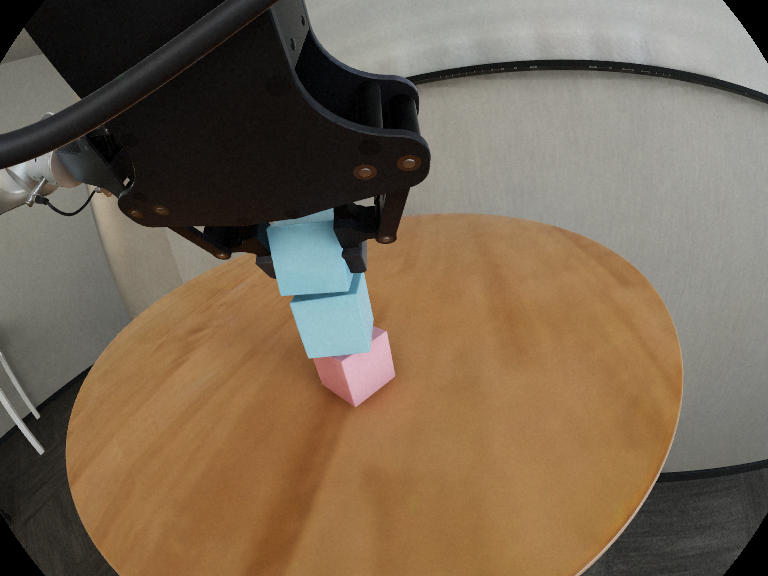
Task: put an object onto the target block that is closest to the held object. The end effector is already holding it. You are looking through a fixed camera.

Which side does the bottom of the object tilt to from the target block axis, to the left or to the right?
left
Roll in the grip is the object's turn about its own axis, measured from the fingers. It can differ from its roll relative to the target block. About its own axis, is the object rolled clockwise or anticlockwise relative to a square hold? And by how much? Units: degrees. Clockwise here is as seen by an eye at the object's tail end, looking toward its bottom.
anticlockwise, 0.6°
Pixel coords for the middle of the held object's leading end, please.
(320, 279)
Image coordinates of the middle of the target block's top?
(328, 283)
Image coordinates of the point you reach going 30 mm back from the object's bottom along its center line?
(309, 215)
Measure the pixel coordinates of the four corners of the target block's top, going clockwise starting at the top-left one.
(305, 276), (363, 267), (357, 293), (288, 303)
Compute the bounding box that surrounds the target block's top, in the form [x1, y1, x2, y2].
[288, 267, 363, 303]
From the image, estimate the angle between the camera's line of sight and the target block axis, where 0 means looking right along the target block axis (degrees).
69.3°
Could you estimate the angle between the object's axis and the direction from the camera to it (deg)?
68.1°
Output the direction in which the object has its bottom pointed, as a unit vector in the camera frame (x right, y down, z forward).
[0.09, 0.90, 0.42]
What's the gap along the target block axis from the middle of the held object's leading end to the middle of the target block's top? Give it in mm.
3 mm
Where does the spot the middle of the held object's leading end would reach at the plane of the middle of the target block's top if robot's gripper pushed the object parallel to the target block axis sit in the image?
(322, 284)
